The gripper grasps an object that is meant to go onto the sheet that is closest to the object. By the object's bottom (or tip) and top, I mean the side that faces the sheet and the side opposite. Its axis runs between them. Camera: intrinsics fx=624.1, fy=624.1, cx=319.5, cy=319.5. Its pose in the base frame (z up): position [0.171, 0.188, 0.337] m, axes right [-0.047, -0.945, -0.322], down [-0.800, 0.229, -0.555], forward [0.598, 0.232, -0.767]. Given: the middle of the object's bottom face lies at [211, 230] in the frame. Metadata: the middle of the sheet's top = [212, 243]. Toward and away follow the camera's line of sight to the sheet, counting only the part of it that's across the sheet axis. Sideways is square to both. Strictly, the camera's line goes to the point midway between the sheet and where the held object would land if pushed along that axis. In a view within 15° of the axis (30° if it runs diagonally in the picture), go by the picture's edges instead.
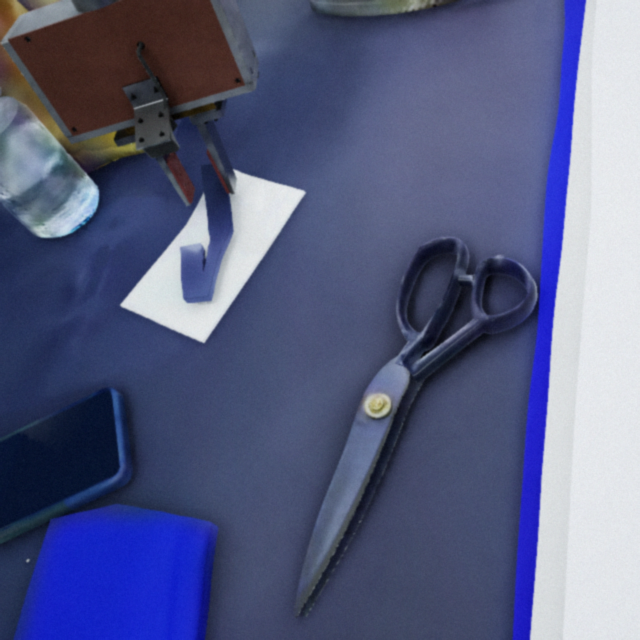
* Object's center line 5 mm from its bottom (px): [208, 226]
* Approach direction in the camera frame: [0.32, 0.55, 0.77]
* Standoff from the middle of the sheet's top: 7.9 mm
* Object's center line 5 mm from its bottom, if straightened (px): [208, 225]
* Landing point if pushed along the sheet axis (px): [215, 236]

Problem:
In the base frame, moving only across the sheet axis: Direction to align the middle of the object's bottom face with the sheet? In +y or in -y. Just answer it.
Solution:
+y

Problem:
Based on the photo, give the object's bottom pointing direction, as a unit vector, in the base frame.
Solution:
[0.04, 0.05, -1.00]

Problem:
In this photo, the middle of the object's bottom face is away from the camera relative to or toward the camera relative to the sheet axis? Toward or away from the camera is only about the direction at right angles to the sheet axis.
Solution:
Away

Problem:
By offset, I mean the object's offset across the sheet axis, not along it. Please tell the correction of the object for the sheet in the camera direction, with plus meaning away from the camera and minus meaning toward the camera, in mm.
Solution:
-6.0 mm

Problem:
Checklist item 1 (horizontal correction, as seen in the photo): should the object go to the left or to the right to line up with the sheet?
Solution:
Left

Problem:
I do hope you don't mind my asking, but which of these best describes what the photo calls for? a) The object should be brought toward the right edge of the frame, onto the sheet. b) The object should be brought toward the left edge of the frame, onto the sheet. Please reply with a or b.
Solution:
b

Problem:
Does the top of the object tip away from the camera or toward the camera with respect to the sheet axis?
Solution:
Toward

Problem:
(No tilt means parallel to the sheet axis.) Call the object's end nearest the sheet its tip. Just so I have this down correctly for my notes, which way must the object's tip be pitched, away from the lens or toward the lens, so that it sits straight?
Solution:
Toward

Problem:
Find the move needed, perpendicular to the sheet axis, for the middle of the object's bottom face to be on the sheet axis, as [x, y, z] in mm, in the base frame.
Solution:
[-7.7, 2.0, 0.0]

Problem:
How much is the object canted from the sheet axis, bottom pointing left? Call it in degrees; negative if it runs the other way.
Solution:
1

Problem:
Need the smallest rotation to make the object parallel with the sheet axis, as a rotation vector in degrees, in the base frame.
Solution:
[-3, 2, 0]
